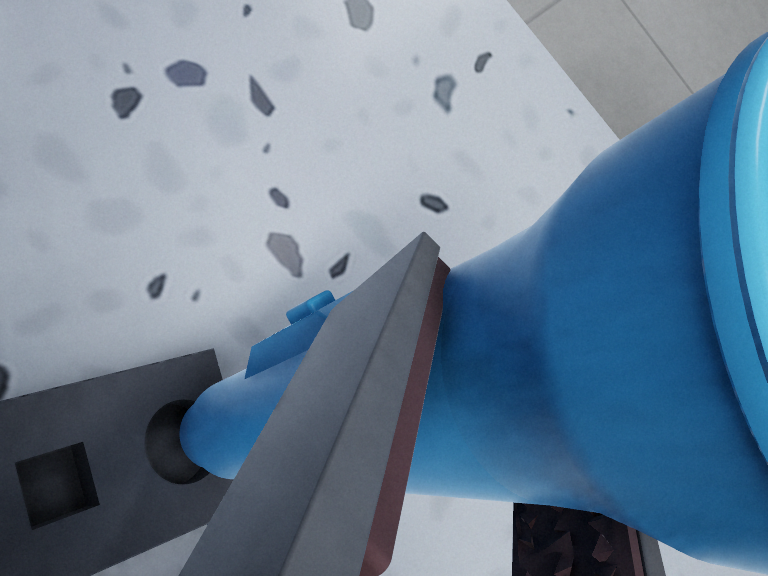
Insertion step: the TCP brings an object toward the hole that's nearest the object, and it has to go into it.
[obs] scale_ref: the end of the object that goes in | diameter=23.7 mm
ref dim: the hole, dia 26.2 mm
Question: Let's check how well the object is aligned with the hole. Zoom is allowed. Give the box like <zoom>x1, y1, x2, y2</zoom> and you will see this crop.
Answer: <zoom>60, 270, 330, 540</zoom>
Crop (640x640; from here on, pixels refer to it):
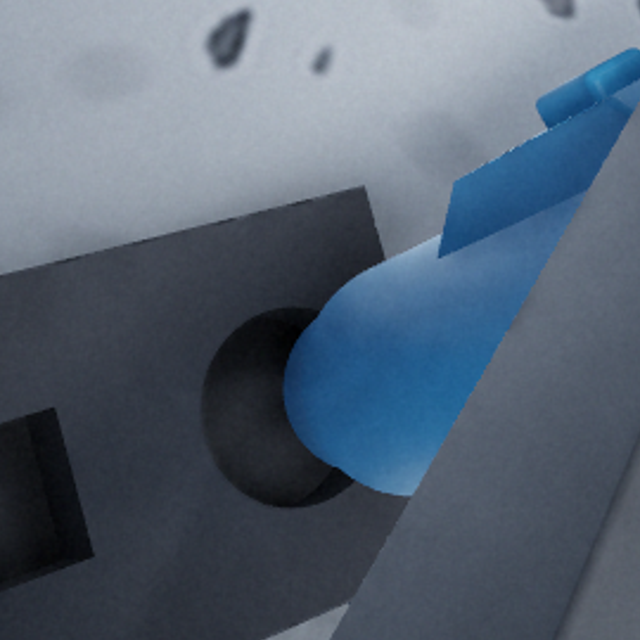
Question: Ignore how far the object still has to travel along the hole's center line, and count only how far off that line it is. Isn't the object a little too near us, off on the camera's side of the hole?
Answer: No
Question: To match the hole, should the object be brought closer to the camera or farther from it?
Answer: Closer
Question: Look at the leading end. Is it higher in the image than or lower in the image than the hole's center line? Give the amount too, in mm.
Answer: Higher, 0.6 mm
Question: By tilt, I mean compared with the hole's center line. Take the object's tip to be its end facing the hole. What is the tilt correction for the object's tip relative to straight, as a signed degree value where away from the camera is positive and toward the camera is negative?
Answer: -12°
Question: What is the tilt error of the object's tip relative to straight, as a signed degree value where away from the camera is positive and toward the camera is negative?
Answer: +12°
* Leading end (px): [365, 385]
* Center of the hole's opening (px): [296, 405]
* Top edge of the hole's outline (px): [278, 308]
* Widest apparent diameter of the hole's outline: 201 px
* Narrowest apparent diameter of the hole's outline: 183 px
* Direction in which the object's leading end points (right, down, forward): [-0.49, 0.23, 0.84]
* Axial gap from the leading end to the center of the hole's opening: 2.8 mm
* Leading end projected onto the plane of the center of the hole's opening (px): [355, 387]
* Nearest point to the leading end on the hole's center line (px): [305, 403]
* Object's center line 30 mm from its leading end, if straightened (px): [485, 358]
